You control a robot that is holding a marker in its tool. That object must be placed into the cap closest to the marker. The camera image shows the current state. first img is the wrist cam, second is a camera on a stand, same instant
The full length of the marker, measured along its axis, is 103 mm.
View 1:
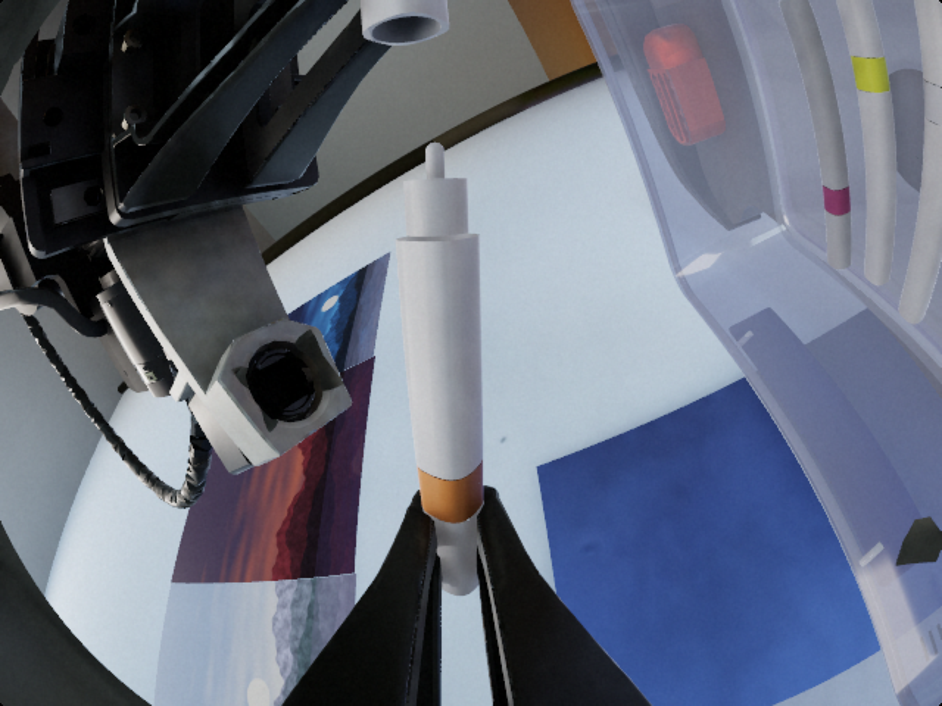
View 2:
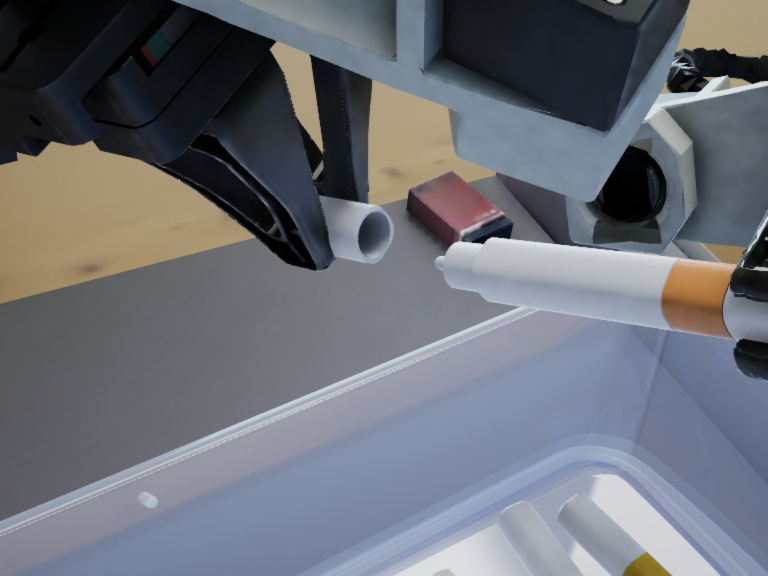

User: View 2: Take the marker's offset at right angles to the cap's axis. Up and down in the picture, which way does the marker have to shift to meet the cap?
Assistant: Up

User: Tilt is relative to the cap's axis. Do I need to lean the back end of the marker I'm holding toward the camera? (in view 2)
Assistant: No.

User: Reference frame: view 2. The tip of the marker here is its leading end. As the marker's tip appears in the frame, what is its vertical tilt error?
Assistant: Tip tilted down

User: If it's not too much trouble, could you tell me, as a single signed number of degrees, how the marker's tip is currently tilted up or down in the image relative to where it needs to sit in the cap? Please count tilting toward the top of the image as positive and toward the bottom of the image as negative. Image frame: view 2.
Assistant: -3°
